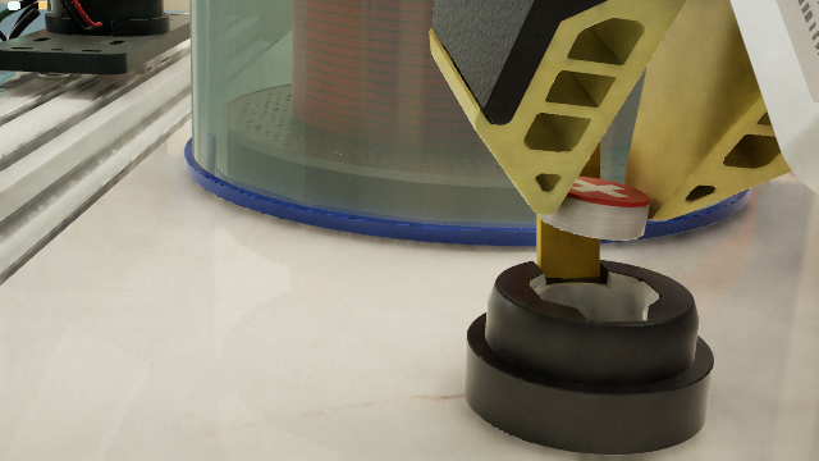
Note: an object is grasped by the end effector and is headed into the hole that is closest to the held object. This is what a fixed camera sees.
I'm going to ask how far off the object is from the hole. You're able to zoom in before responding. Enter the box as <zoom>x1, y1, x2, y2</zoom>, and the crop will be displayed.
<zoom>480, 140, 740, 400</zoom>
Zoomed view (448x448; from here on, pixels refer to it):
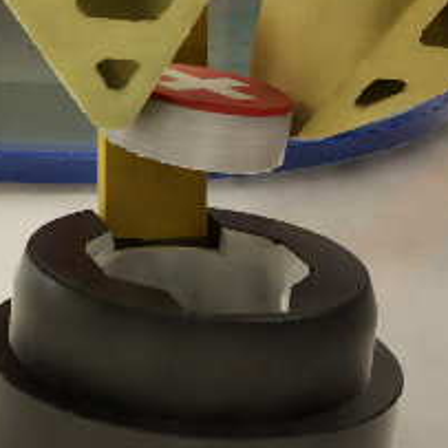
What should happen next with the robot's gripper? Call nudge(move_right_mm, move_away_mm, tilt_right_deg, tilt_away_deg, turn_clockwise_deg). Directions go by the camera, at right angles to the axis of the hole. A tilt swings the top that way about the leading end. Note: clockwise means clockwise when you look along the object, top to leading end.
nudge(2.6, -4.2, -5, -3, 0)
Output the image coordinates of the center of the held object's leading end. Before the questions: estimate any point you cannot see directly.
[191, 147]
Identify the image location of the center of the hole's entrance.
[202, 262]
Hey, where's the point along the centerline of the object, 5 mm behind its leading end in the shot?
[198, 107]
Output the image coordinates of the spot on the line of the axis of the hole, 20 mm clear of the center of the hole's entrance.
[217, 102]
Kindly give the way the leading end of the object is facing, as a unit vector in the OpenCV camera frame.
[-0.14, 0.96, 0.25]
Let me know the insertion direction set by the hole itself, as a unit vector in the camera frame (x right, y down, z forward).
[-0.04, 0.96, 0.29]
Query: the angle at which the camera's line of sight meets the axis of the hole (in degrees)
71 degrees
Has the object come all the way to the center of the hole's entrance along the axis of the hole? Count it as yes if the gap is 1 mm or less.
No
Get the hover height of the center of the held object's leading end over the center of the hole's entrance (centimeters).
1.3 cm
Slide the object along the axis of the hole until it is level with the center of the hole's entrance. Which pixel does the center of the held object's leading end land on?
[181, 248]
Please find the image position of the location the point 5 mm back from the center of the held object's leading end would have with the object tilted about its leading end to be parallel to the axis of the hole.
[194, 107]
